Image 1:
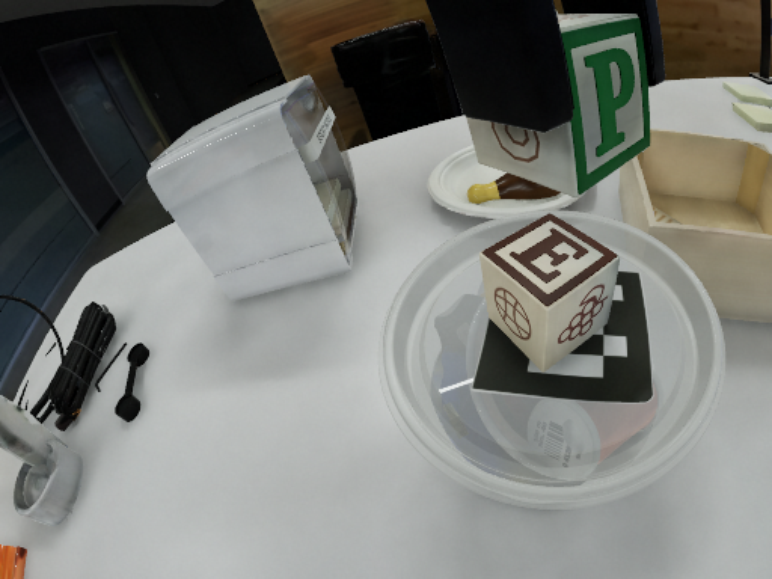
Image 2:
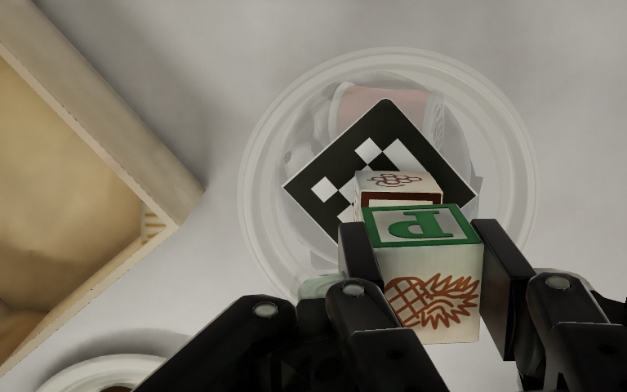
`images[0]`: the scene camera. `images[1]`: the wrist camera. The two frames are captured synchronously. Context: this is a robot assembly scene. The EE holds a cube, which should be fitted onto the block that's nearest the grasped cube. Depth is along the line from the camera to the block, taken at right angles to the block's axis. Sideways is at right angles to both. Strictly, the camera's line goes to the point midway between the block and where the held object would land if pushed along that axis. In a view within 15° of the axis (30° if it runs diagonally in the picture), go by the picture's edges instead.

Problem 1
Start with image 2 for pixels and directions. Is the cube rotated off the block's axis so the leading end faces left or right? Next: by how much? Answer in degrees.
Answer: 0 deg
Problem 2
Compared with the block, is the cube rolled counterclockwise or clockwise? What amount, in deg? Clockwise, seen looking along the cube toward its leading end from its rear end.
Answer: 3 deg counterclockwise
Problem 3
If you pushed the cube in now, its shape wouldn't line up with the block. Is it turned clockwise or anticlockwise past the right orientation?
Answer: It's turned anticlockwise past it.
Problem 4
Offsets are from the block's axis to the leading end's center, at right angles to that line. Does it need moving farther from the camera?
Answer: Yes.
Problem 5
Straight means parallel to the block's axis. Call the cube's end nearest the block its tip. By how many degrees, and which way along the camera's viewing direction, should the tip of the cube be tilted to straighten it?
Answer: 4° away from the camera
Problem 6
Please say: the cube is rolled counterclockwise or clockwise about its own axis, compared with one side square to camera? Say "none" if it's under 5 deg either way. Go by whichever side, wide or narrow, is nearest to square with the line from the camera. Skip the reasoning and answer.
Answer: clockwise
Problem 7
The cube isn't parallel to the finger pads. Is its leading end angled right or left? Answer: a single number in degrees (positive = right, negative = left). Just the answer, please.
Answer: 0
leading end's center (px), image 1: (565, 153)
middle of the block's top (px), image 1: (549, 252)
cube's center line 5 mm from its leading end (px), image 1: (562, 132)
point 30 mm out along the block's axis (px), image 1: (545, 153)
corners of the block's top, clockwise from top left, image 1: (477, 251), (549, 210), (622, 255), (547, 310)
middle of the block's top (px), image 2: (399, 230)
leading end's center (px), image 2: (407, 249)
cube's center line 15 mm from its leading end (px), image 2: (416, 272)
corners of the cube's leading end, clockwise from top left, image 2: (358, 206), (457, 202), (453, 290), (359, 294)
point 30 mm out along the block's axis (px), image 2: (410, 262)
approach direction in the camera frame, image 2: [0.01, -0.28, 0.96]
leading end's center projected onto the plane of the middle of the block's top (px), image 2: (395, 217)
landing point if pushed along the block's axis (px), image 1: (565, 258)
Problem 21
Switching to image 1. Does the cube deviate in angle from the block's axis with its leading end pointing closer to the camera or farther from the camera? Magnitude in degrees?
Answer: 1 deg closer
